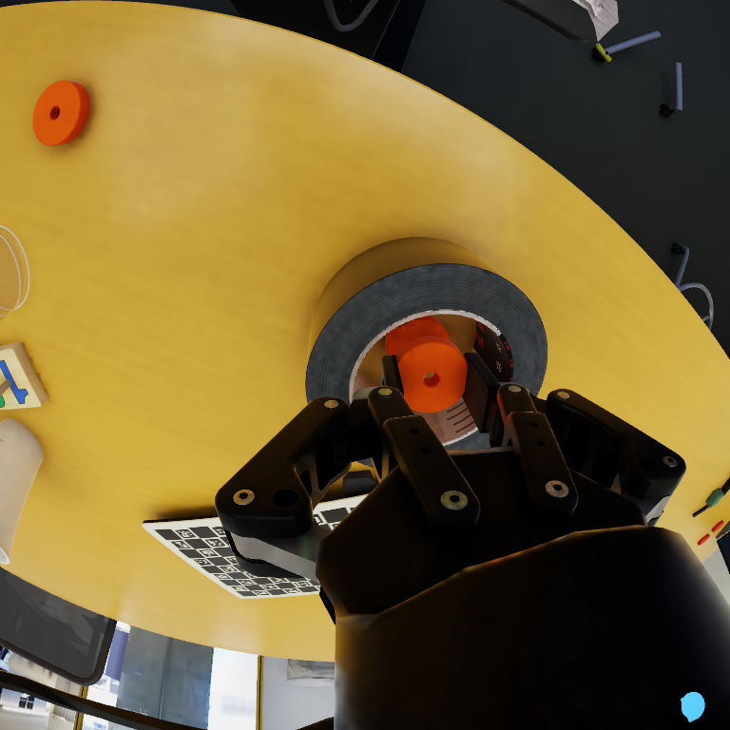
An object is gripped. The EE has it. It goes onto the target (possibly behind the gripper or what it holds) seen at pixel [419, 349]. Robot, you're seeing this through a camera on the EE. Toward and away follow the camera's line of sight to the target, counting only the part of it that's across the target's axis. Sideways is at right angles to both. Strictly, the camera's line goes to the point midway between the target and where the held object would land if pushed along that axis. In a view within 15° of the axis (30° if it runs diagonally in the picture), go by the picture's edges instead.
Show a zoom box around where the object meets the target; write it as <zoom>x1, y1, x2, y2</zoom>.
<zoom>360, 280, 520, 440</zoom>
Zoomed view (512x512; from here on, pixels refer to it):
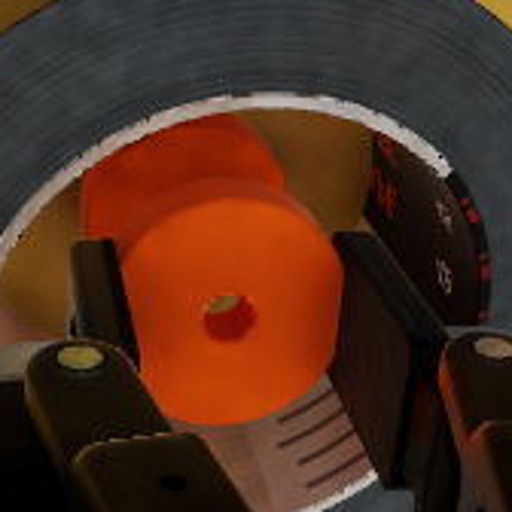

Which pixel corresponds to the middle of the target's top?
[190, 221]

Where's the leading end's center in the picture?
[217, 289]

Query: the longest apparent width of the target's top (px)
208 px

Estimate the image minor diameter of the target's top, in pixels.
175 px

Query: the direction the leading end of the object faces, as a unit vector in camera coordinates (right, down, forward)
[-0.01, -0.41, 0.91]

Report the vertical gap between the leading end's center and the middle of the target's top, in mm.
28.0 mm

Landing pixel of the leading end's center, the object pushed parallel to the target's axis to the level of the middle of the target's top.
[179, 198]

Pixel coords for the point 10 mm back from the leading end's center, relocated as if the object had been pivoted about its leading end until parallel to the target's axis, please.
[233, 327]

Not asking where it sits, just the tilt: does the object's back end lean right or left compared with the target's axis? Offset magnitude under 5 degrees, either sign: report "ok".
ok

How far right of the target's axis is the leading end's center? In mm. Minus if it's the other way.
-0.2

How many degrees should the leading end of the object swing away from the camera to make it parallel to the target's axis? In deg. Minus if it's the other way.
-9

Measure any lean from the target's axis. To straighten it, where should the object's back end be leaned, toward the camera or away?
It should be leaned away from the camera.

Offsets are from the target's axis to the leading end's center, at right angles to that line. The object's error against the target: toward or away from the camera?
Toward

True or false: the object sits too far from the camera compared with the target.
False

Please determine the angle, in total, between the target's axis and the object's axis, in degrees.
9 degrees

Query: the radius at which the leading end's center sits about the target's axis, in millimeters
5.2 mm
